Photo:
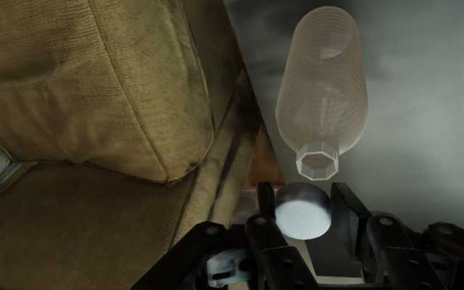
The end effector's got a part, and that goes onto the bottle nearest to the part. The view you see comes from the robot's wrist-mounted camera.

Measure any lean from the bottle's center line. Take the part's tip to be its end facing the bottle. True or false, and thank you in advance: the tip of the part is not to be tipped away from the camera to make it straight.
True
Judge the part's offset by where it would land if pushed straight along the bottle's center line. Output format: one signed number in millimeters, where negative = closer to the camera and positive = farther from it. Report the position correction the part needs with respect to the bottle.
-2.0
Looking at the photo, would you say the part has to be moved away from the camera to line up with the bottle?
No
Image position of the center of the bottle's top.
(316, 166)
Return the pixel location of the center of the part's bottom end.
(301, 203)
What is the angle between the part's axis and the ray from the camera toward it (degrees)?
44°
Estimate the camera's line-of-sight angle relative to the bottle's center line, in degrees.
44°
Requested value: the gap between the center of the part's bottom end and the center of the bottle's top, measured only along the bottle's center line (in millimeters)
26.7 mm
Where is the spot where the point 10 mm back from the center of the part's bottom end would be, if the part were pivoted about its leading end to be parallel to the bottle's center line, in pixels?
(300, 218)
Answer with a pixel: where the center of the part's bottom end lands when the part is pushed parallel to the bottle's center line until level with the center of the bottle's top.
(304, 168)
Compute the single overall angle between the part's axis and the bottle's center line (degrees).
7°
